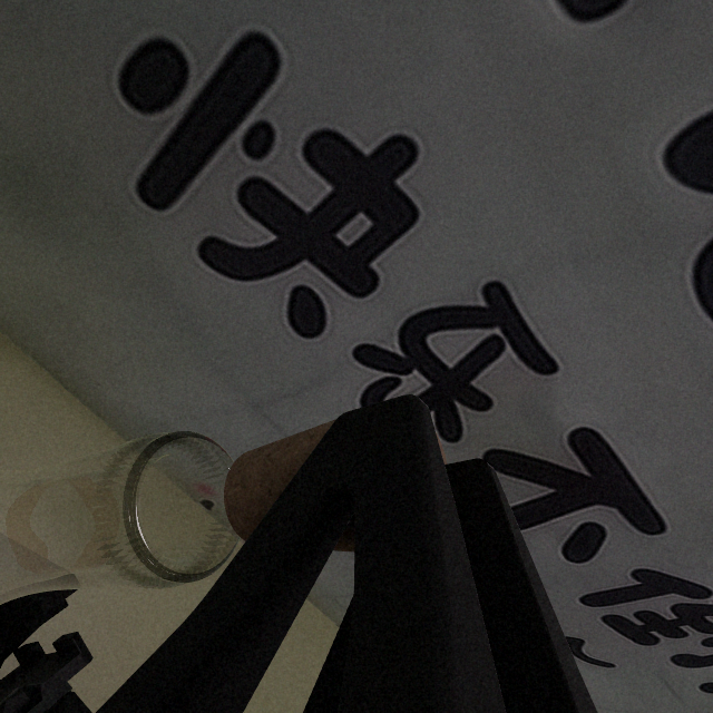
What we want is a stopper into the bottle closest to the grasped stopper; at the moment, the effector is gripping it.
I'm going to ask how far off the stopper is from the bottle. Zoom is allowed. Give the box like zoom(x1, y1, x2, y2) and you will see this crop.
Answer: zoom(110, 370, 370, 630)
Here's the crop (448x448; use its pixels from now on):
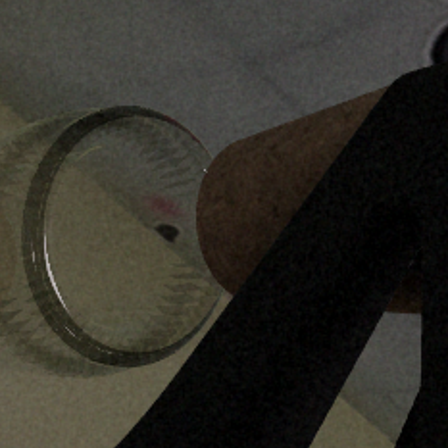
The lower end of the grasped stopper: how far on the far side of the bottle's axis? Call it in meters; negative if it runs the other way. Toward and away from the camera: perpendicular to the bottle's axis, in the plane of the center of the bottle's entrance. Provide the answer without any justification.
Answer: 0.0037
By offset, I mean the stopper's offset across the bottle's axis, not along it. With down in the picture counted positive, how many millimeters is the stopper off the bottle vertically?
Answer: 0.7 mm
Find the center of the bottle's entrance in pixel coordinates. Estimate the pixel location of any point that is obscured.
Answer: (144, 230)
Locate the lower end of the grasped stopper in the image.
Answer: (254, 219)
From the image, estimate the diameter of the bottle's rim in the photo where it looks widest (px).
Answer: 206
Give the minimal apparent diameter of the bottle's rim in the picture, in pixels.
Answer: 165
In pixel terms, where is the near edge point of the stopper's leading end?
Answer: (190, 230)
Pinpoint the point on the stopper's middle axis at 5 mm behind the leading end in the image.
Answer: (287, 214)
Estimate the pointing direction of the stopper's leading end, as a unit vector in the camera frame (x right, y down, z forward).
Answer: [-0.78, 0.24, 0.58]
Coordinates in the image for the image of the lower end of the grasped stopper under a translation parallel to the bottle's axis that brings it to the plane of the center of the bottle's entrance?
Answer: (172, 232)
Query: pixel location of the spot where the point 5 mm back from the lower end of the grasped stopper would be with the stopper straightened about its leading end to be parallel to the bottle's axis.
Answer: (288, 214)
